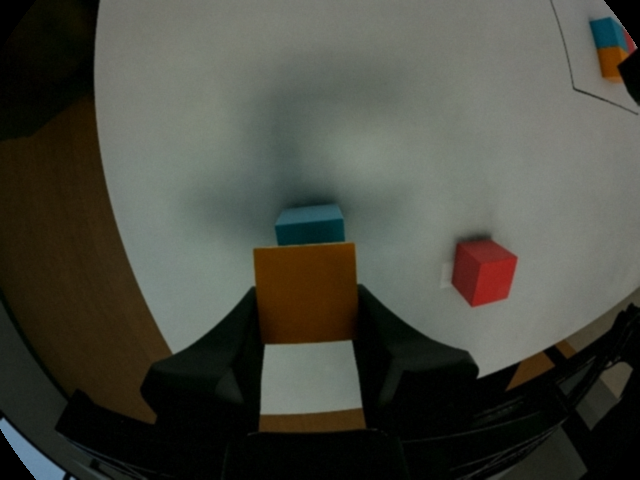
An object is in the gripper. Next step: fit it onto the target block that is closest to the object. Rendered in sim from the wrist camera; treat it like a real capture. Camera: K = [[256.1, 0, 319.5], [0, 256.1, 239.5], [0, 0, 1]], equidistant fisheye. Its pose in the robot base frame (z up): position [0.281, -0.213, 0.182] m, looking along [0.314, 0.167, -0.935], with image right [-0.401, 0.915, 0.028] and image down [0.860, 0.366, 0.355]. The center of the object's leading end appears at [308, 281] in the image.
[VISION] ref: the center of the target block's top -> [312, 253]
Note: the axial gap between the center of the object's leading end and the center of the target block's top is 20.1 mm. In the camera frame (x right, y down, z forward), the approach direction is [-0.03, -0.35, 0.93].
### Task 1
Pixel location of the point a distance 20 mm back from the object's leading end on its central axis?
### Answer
[307, 287]
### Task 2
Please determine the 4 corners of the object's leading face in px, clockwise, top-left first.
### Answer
[269, 246], [343, 242], [346, 314], [274, 317]
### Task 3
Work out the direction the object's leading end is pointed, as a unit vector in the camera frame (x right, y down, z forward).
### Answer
[-0.03, 0.01, 1.00]
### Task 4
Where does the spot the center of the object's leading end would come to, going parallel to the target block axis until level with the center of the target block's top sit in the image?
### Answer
[308, 264]
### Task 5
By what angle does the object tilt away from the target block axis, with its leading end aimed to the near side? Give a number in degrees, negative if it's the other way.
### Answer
-21
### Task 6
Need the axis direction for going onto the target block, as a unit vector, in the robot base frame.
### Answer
[0.00, 0.00, -1.00]
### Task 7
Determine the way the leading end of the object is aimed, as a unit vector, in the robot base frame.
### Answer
[0.33, 0.14, -0.93]
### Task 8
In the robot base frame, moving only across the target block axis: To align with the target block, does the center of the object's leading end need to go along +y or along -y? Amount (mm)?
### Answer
0.7 mm -y
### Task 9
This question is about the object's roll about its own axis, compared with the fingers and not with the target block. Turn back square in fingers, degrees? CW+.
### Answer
+3°
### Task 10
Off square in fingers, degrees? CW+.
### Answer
-3°
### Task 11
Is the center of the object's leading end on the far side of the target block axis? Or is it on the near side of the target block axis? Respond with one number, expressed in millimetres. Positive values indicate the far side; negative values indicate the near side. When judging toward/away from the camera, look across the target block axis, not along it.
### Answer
+7.3
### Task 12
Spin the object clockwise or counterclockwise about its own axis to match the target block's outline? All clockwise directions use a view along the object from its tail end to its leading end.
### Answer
Counterclockwise
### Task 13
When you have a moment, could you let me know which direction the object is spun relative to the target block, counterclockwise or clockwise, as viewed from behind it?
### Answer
Clockwise
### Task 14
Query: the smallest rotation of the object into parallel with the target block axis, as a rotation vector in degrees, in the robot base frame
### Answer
[-8, 19, 0]
